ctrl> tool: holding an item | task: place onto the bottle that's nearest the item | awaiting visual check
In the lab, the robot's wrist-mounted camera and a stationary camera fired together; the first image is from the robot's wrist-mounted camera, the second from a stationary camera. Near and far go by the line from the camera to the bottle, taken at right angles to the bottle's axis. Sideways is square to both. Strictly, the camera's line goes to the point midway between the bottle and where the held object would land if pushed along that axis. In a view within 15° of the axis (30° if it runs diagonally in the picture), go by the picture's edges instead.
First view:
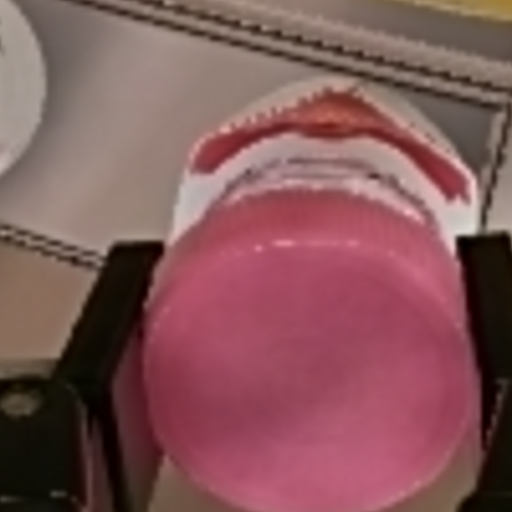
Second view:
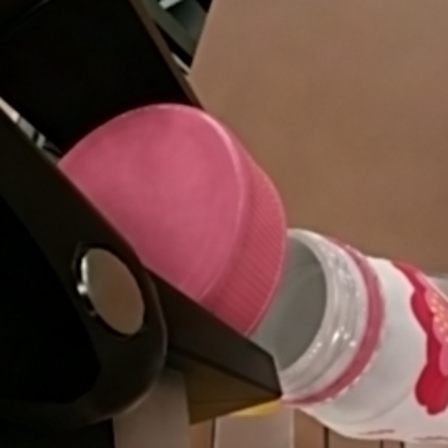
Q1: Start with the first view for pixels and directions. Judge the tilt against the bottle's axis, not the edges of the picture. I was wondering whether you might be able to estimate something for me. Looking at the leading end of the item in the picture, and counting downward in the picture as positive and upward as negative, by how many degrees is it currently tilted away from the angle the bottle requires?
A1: -16°
